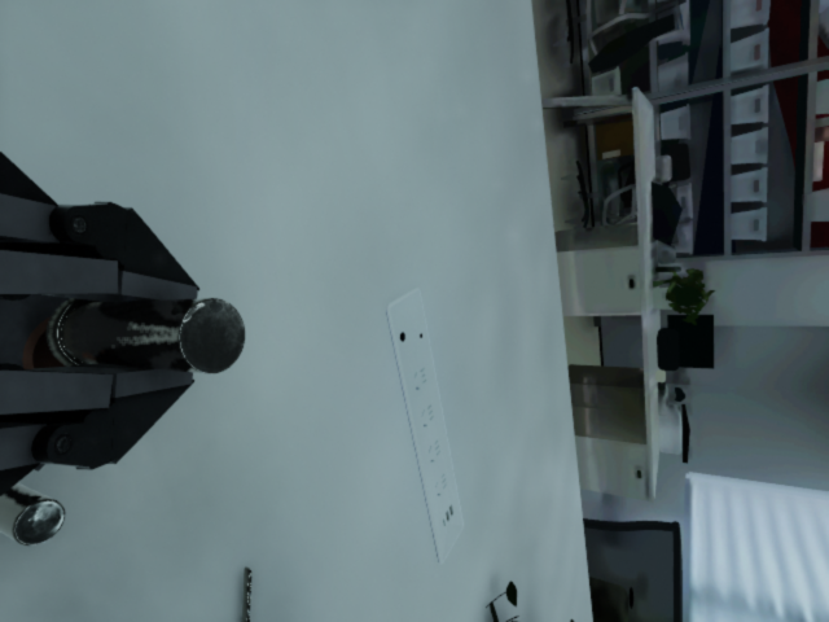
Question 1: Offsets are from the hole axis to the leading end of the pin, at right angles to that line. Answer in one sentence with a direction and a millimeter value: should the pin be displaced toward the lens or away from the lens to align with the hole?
It should be displaced 4 mm away from the lens.

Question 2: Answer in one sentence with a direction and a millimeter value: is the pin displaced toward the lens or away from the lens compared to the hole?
It is displaced 4 mm toward the lens.

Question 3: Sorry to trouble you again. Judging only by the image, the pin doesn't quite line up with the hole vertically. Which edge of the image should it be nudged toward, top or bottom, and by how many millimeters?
Bottom, 8 mm

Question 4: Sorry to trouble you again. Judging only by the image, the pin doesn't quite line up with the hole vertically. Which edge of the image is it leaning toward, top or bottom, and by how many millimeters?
Top, 8 mm
